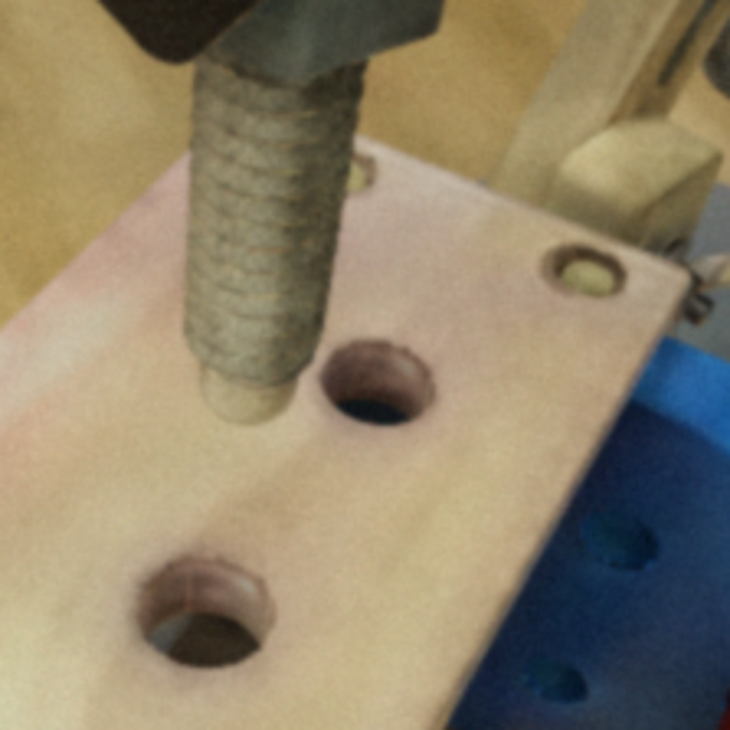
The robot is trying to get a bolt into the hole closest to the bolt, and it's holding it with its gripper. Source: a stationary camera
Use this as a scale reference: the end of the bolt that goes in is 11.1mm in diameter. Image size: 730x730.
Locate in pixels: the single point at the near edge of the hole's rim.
(201, 666)
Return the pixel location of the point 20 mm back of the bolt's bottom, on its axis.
(263, 224)
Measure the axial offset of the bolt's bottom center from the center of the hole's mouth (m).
0.0341 m
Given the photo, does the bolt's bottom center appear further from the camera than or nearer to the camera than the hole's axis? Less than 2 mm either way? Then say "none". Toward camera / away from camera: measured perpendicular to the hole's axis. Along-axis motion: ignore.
none
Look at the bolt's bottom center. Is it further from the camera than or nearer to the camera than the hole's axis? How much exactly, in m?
nearer, 0.0005 m
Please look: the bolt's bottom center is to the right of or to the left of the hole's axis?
right
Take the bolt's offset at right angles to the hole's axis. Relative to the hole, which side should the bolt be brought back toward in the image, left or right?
Left
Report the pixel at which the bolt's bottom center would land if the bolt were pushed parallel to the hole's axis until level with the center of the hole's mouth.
(225, 615)
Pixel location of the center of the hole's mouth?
(206, 610)
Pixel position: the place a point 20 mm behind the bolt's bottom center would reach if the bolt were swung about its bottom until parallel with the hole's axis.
(264, 205)
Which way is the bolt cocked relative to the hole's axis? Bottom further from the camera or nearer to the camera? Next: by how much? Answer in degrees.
further, 6°
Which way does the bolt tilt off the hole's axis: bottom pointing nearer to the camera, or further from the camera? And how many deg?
further, 6°
